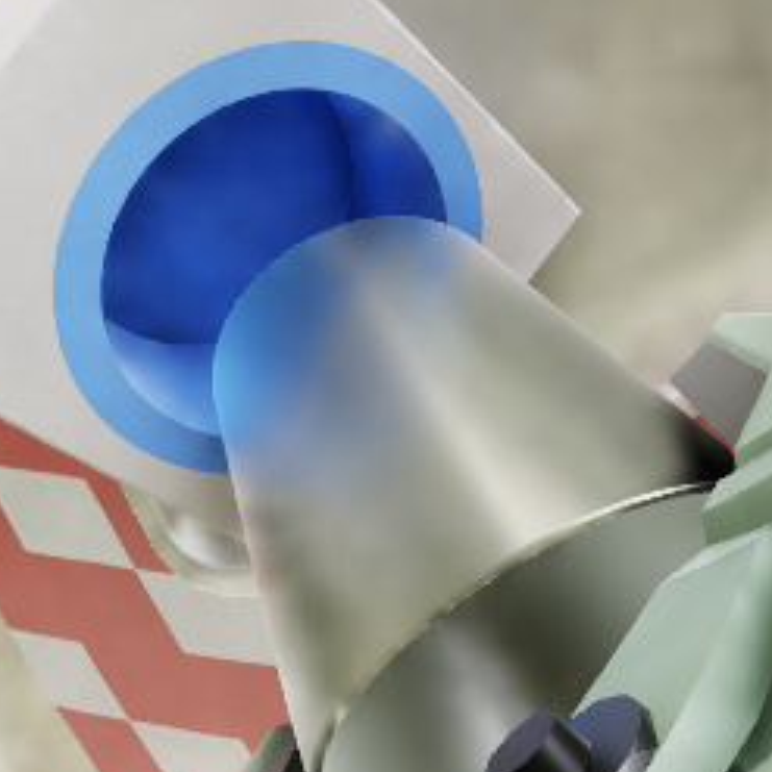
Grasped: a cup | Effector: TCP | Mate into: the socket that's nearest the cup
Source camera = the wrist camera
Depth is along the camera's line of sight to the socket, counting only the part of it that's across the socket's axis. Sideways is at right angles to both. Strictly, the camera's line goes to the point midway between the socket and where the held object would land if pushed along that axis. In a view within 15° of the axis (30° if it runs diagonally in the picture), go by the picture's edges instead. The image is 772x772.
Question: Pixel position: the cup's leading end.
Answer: [366, 355]
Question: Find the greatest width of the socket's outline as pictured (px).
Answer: 376 px
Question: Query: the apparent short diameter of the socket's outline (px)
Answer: 316 px
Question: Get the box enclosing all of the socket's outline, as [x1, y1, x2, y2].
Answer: [101, 89, 447, 437]
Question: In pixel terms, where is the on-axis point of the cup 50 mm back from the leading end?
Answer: [494, 559]
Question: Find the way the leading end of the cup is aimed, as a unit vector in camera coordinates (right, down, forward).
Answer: [-0.37, -0.41, 0.83]
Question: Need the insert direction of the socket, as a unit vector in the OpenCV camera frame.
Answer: [-0.49, -0.29, 0.82]
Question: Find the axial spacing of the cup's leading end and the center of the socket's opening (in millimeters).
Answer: 6.4 mm
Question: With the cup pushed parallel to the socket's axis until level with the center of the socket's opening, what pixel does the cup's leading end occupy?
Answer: [349, 339]
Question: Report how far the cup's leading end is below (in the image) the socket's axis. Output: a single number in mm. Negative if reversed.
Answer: 0.5
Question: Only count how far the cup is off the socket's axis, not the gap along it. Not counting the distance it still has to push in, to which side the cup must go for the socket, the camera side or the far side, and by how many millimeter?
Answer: To the camera side, 19.2 mm.
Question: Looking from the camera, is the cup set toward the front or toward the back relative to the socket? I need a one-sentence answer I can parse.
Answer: It is set toward the back.
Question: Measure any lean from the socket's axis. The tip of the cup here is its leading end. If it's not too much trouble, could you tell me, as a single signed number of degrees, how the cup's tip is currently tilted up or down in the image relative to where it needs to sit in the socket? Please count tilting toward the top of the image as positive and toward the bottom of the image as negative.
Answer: +10°
